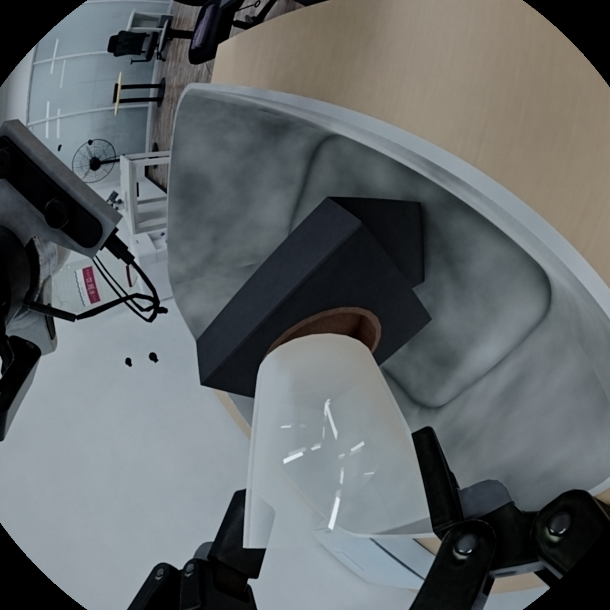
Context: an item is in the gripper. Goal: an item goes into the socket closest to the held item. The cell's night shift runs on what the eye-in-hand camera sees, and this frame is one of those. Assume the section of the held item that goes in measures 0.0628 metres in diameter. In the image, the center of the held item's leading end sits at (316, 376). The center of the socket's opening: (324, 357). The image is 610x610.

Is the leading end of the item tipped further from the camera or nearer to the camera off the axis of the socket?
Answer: Further
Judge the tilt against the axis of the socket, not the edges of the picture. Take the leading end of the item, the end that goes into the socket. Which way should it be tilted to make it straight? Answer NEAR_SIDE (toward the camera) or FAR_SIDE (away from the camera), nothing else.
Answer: NEAR_SIDE
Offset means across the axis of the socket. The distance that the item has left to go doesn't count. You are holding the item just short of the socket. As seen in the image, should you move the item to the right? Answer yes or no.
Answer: Yes
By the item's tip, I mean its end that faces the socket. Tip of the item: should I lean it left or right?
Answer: Left.
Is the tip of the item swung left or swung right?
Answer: It's swung right.
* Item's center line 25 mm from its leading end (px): (324, 418)
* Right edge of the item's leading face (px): (373, 357)
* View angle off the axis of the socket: 58.0°
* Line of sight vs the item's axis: 53.7°
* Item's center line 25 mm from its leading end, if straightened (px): (337, 417)
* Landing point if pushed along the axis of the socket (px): (310, 362)
